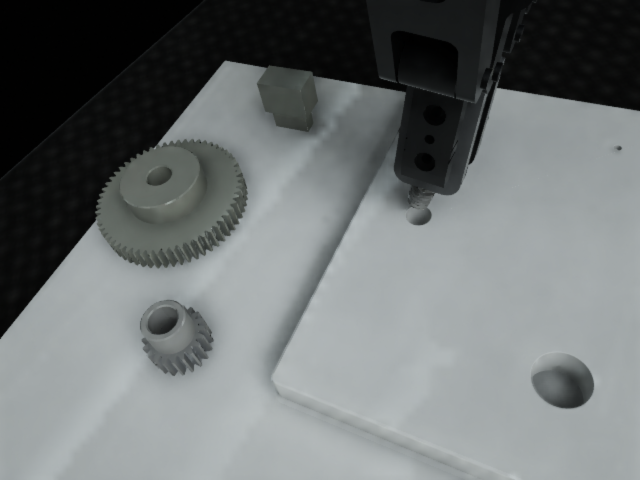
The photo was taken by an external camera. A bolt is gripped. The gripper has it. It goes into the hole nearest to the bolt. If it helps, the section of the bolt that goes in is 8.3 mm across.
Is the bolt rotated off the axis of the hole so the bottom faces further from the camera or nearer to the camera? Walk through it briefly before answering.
Bottom at (416, 202)
10 mm back along its center line: (427, 182)
If it were straight, that would be at (416, 183)
The difference has a component of 2.5 px further from the camera
At about 2.19 px/mm, that's 2.5 / 2.19 = 1.1 mm
Its top leans asin(1.1 / 10) = 6° that way, so its bottom points nearer to the camera
So: nearer
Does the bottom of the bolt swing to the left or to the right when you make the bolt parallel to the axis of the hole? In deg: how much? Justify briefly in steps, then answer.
Bottom at (416, 202)
10 mm back along its center line: (427, 182)
If it were straight, that would be at (416, 183)
The difference has a component of 11.1 px to the right
At about 2.95 px/mm, that's 11.1 / 2.95 = 3.8 mm
Its top leans asin(3.8 / 10) = 22° that way, so its bottom points to the left
So: 22 degrees right
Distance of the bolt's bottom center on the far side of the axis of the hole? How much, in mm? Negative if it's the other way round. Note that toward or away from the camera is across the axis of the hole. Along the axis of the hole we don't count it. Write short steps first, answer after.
Bottom at (416, 202), hole at (418, 215)
Gap along the axis ≈ 4.4 mm
Pushed straight in, it lands at (417, 209)
Its miss has a component of 5.4 px further from the camera
Scale that way ≈ 2.16 px/mm
Offset = 5.4 / 2.16 = 2.5 mm
So: 2.5
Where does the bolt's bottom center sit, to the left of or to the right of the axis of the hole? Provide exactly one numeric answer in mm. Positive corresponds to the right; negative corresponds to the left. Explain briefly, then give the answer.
Bottom at (416, 202), hole at (418, 215)
Gap along the axis ≈ 4.4 mm
Pushed straight in, it lands at (417, 209)
Its miss has a component of 1.3 px to the left
Scale that way ≈ 2.8 px/mm
Offset = 1.3 / 2.8 = 0.5 mm
So: -0.5
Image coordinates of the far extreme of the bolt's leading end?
(416, 193)
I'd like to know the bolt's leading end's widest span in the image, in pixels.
23
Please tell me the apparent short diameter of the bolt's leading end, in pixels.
15
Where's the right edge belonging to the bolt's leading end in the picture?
(428, 204)
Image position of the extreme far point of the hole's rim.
(418, 205)
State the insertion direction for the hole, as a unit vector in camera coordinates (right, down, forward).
[0.15, 0.58, 0.80]
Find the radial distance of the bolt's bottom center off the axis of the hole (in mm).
2.6
